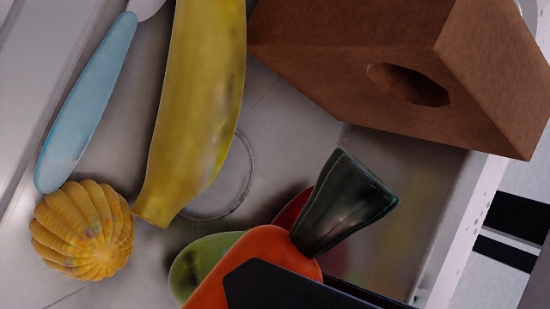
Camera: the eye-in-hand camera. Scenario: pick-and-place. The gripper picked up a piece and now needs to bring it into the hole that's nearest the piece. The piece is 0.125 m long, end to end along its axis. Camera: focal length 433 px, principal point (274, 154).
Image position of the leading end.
(371, 170)
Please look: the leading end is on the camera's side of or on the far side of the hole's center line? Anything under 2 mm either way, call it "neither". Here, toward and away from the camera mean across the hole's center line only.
Camera's side
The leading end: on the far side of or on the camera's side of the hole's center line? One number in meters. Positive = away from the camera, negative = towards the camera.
-0.0198
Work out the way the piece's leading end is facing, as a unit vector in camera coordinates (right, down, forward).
[0.68, -0.72, -0.14]
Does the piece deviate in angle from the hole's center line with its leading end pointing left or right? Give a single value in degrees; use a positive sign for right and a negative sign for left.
19
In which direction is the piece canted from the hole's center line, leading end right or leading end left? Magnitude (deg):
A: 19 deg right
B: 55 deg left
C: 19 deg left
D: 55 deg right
A
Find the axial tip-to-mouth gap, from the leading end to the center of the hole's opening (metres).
0.0338 m
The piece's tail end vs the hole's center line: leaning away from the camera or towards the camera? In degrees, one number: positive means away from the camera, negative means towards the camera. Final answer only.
9
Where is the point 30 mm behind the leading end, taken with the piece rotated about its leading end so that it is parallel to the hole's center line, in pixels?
(324, 268)
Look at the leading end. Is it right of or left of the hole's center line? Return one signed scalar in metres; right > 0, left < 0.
0.0016
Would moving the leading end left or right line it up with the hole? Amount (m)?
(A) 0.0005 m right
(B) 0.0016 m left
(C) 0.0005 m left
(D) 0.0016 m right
B
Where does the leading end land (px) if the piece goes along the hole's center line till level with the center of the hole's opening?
(422, 65)
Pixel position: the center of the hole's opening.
(406, 86)
